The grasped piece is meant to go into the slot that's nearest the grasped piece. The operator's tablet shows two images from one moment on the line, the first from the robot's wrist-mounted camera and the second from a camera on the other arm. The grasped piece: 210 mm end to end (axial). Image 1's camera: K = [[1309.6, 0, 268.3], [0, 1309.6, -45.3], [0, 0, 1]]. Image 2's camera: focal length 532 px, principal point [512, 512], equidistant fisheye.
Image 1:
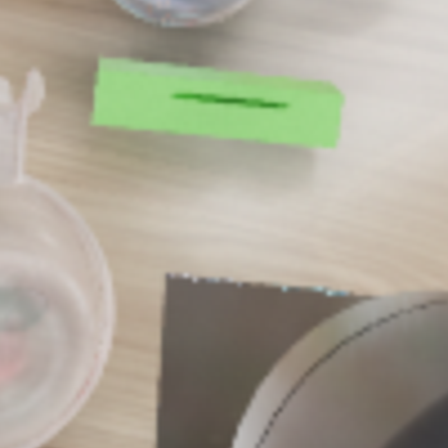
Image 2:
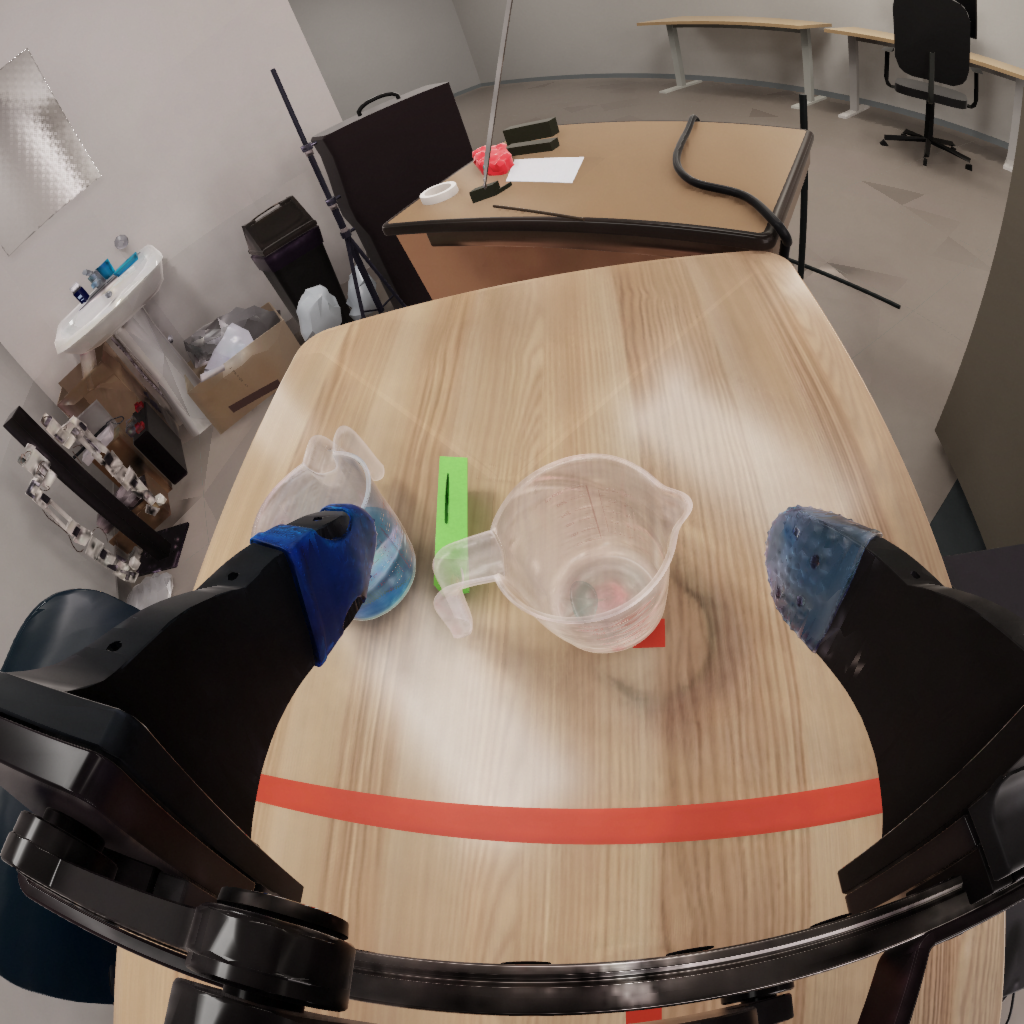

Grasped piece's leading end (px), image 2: [484, 176]
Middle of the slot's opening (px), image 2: [447, 497]
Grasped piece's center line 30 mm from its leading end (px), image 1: [287, 335]
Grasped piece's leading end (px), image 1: [272, 285]
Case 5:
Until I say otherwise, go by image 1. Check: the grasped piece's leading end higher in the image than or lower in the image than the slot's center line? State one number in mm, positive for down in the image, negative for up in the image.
1.0
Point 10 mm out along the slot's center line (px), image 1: [235, 105]
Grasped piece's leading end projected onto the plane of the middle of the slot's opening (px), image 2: [449, 507]
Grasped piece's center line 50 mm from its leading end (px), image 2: [499, 63]
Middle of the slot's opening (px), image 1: [233, 101]
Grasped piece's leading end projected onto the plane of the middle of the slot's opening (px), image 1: [208, 104]
